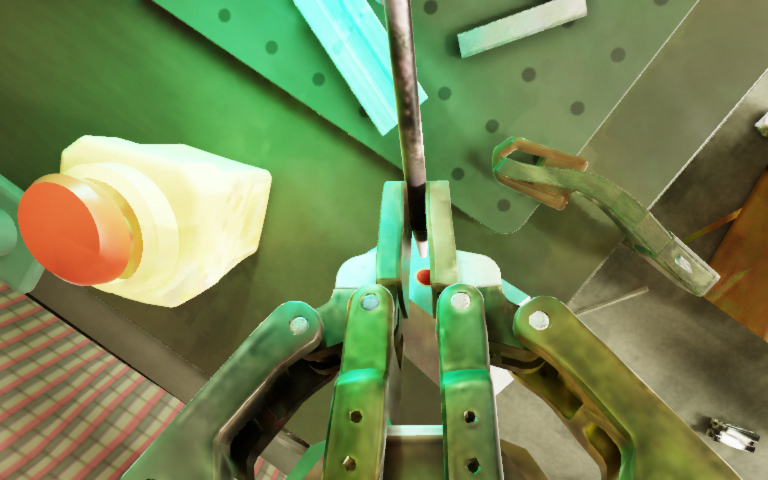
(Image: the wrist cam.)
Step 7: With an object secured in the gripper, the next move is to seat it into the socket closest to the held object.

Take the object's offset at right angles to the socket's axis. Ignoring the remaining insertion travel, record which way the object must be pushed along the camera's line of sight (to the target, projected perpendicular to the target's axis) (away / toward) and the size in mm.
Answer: Toward, 3.8 mm
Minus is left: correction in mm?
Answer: 0.9 mm
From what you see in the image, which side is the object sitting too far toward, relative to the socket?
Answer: The left
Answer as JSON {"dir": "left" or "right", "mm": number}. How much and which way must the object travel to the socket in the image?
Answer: {"dir": "right", "mm": 0.9}
